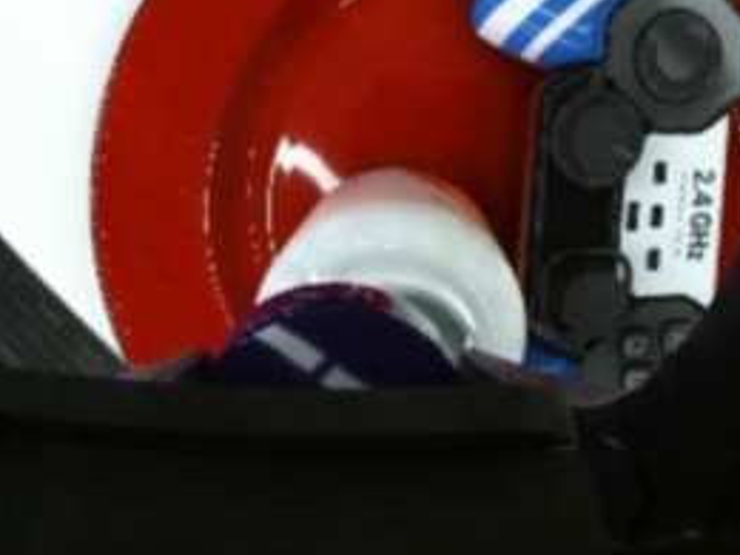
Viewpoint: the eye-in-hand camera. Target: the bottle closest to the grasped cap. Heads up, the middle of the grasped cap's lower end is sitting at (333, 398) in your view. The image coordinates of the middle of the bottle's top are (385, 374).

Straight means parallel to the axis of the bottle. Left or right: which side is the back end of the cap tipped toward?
Right
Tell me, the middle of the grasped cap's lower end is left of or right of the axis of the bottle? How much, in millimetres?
9.0 mm left
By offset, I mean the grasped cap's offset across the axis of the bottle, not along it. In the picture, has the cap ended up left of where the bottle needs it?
Yes
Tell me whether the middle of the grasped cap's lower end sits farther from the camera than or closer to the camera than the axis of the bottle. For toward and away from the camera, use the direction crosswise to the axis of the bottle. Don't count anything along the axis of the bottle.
farther
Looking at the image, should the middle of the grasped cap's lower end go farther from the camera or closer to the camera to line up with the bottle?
closer
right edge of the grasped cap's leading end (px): (457, 412)
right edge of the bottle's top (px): (483, 387)
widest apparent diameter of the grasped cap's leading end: 252 px
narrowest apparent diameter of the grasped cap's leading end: 221 px
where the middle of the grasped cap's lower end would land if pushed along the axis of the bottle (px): (338, 376)
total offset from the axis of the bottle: 9.3 mm
